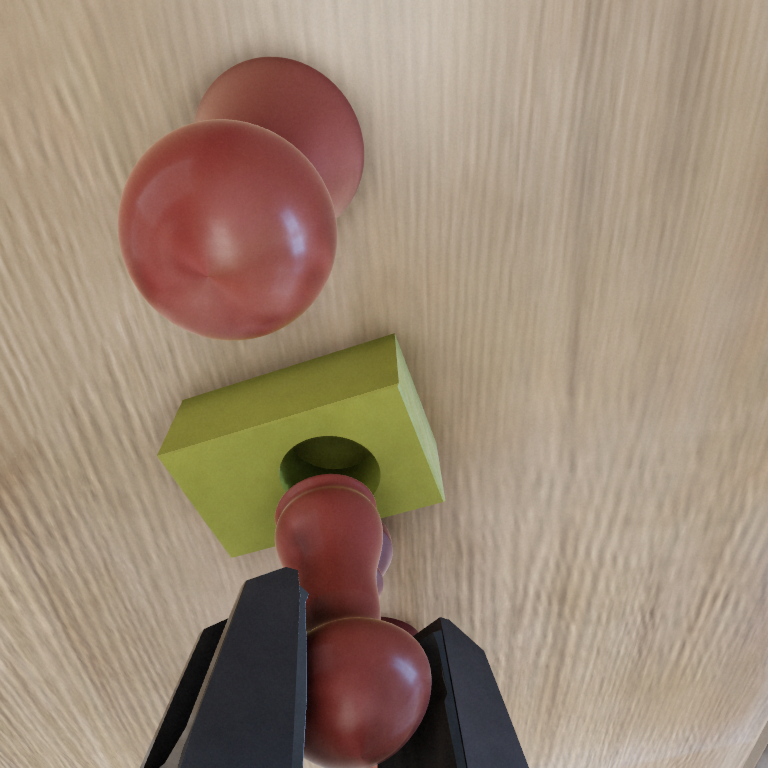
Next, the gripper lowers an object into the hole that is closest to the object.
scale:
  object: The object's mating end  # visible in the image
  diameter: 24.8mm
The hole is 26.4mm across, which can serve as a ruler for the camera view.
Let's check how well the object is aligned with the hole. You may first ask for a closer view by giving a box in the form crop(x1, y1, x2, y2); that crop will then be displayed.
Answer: crop(0, 298, 470, 768)
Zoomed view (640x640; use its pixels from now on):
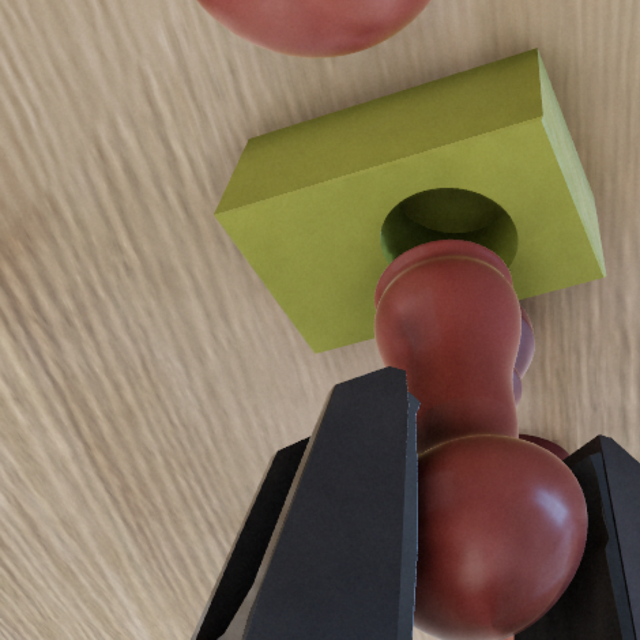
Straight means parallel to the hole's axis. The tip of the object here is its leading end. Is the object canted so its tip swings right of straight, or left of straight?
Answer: Left
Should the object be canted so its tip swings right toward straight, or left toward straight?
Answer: Right
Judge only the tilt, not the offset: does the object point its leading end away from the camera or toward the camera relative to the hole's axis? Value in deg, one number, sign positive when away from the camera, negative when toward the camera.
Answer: 5
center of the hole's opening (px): [449, 242]
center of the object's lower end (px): [444, 292]
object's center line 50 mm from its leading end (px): [481, 559]
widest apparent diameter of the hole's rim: 138 px
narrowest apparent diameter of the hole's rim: 103 px
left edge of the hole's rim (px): [380, 237]
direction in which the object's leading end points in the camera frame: [-0.18, -0.47, 0.86]
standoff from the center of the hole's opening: 13.3 mm
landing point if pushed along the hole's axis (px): [448, 241]
